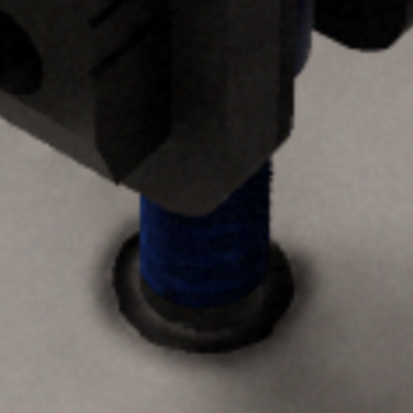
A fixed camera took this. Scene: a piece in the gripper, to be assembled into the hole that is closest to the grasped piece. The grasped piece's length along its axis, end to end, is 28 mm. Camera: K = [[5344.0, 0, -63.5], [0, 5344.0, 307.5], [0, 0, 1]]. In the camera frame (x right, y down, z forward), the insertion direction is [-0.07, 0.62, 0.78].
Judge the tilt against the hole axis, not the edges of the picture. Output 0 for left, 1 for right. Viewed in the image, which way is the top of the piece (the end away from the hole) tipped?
0
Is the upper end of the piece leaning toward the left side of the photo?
Yes
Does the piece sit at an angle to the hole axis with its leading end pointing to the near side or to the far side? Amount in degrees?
3° to the near side
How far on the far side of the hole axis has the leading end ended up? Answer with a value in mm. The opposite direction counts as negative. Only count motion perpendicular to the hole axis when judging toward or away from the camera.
0
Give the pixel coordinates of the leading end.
(204, 265)
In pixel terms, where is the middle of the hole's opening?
(202, 281)
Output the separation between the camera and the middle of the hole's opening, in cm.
34.1 cm
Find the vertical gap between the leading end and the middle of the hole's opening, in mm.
1
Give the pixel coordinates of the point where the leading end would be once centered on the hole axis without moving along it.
(204, 271)
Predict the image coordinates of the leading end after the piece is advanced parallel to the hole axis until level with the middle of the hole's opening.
(202, 276)
